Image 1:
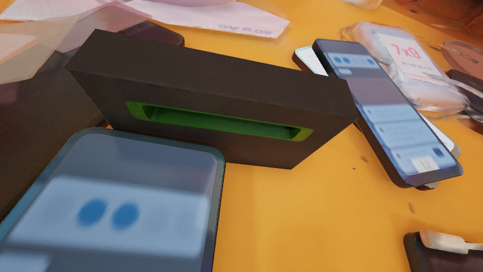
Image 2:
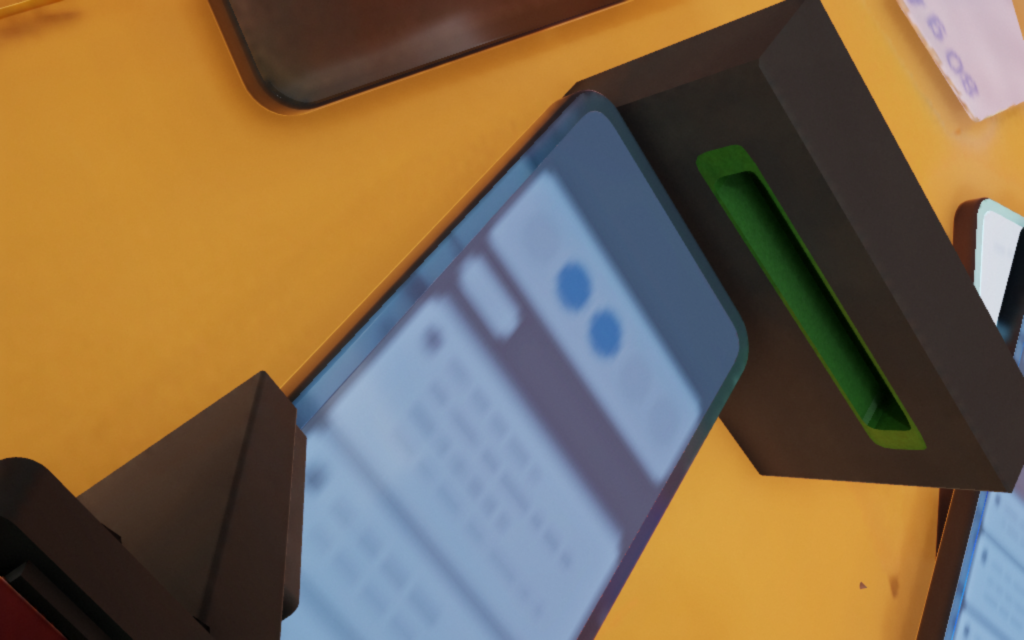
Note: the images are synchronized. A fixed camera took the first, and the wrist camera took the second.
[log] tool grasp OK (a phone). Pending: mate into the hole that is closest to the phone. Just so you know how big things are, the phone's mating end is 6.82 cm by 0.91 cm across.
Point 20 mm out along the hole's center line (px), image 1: [221, 165]
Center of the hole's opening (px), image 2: [816, 310]
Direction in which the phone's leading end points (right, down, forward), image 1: [0.06, -0.79, 0.61]
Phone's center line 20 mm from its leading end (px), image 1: [144, 178]
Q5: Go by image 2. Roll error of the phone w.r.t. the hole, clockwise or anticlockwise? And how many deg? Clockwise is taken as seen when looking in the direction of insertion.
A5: 1 degree clockwise
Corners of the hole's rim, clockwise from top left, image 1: [140, 103], [302, 128], [292, 139], [147, 119]
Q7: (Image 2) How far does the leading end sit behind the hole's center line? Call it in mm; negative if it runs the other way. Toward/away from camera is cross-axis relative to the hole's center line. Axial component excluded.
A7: -4
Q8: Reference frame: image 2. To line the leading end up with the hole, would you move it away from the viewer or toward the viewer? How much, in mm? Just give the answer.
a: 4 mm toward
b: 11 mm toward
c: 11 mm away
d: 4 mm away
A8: d
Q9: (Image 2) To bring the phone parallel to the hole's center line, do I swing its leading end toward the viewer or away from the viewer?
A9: Toward
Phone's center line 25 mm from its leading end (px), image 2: [612, 296]
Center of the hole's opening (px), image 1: [225, 124]
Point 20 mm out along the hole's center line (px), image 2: [773, 380]
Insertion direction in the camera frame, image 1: [0.04, -0.86, 0.51]
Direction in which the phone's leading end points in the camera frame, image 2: [0.50, -0.63, 0.59]
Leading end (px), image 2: [667, 220]
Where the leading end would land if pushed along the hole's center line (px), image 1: [162, 133]
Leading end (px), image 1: [159, 141]
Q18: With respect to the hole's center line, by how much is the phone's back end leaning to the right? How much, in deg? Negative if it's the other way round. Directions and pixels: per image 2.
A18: 2
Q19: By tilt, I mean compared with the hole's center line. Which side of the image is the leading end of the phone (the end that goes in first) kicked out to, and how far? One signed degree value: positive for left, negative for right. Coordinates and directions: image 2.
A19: 2°
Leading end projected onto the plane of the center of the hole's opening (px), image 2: [678, 206]
